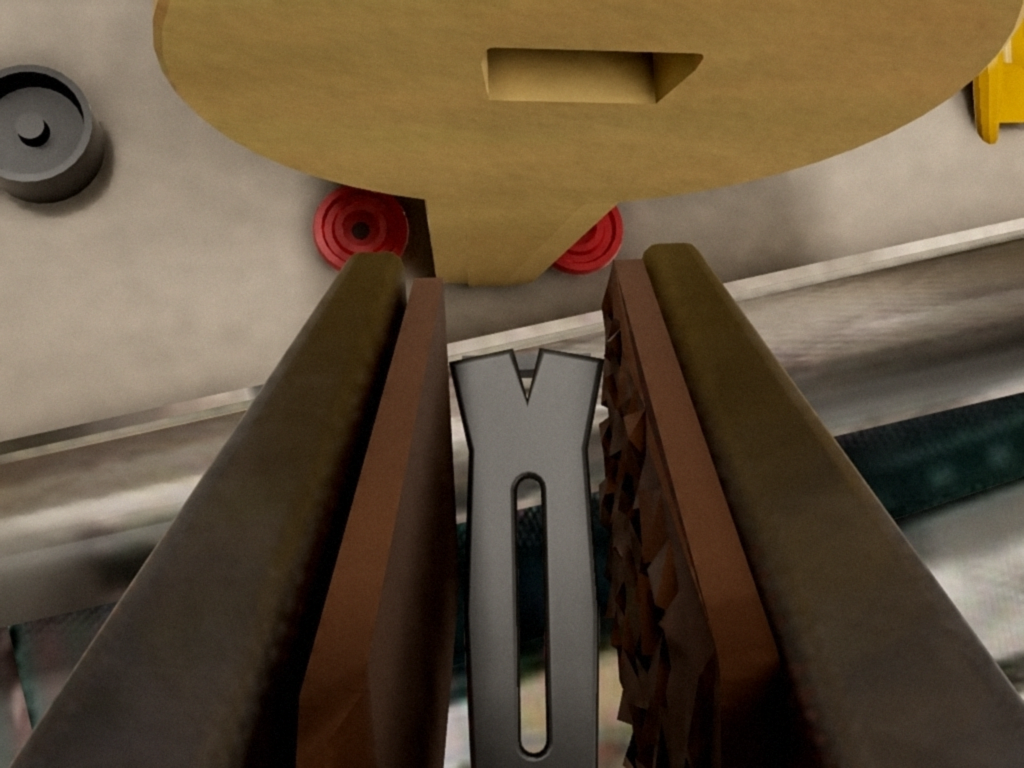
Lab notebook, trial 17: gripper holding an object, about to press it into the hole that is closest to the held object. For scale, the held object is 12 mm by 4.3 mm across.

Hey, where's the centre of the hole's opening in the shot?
(584, 77)
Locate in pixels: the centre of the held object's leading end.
(526, 353)
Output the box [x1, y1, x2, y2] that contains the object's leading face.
[449, 345, 603, 361]
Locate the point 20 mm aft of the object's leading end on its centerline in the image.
(531, 613)
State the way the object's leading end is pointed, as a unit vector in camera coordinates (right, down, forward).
[-0.02, -0.97, 0.22]
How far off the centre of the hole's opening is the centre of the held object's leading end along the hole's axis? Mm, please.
23.8 mm
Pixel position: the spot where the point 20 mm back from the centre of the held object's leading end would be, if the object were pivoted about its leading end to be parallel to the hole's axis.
(536, 613)
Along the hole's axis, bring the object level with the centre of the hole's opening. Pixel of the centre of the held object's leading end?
(515, 67)
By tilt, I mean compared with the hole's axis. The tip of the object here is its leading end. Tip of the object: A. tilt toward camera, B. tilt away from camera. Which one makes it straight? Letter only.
A
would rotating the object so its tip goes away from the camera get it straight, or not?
no
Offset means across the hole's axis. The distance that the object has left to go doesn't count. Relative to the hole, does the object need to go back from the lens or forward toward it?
Back from the lens, 2.7 mm.
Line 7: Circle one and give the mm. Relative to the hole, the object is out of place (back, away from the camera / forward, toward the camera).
Forward, toward the camera, 2.7 mm
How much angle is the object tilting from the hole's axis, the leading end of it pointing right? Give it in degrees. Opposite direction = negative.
+1
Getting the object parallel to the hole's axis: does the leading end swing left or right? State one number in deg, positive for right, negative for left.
-1
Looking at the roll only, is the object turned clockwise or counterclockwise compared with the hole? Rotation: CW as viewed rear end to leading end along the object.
Counterclockwise
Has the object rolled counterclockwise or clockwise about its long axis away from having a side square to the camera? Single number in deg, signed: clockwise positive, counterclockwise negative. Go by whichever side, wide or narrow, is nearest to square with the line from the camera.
0
